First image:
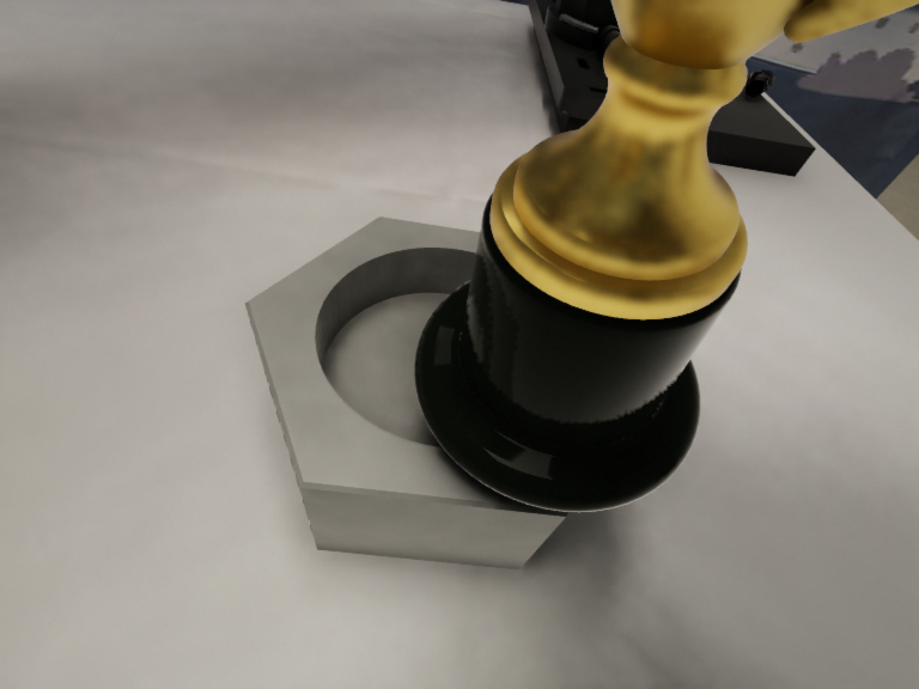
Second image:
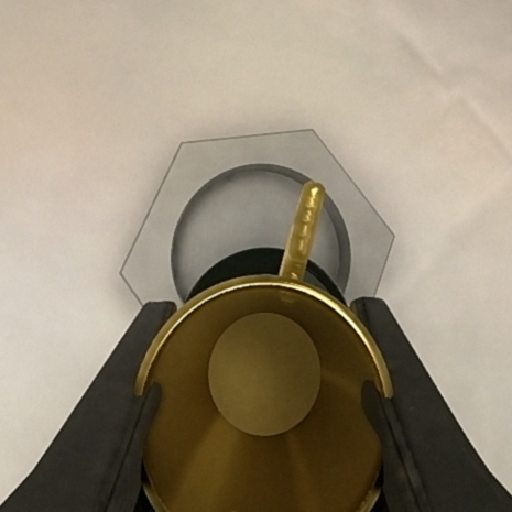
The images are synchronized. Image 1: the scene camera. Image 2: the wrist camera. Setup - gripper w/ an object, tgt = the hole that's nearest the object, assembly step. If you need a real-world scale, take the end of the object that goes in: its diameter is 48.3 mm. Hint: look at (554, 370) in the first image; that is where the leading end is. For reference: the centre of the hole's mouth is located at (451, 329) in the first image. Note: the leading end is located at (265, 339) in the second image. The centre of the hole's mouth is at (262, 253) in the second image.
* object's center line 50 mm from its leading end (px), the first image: (679, 52)
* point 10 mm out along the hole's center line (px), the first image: (458, 294)
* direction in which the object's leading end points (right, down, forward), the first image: [-0.05, 0.59, 0.80]
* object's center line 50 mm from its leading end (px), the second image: (264, 364)
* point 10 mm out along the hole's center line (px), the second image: (266, 253)
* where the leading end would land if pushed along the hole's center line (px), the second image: (262, 336)
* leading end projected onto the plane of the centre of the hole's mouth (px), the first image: (541, 396)
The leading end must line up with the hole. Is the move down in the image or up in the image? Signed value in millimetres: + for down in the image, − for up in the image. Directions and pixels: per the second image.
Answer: -22.5
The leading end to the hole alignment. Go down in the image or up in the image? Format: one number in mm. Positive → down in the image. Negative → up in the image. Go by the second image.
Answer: -22.5
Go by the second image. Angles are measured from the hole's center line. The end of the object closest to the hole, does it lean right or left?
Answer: It leans right.
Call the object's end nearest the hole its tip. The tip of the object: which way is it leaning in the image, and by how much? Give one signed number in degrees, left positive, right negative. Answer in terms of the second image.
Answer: -7°
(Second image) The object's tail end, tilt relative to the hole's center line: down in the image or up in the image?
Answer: up
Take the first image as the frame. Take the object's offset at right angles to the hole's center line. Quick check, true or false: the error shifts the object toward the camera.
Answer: True
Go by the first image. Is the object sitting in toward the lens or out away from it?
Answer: in
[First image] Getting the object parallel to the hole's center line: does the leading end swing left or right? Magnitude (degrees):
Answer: left, 4°
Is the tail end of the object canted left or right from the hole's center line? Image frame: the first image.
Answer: left
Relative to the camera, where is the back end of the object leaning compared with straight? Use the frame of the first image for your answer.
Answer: Toward the camera
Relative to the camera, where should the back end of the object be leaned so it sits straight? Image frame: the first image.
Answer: Away from the camera
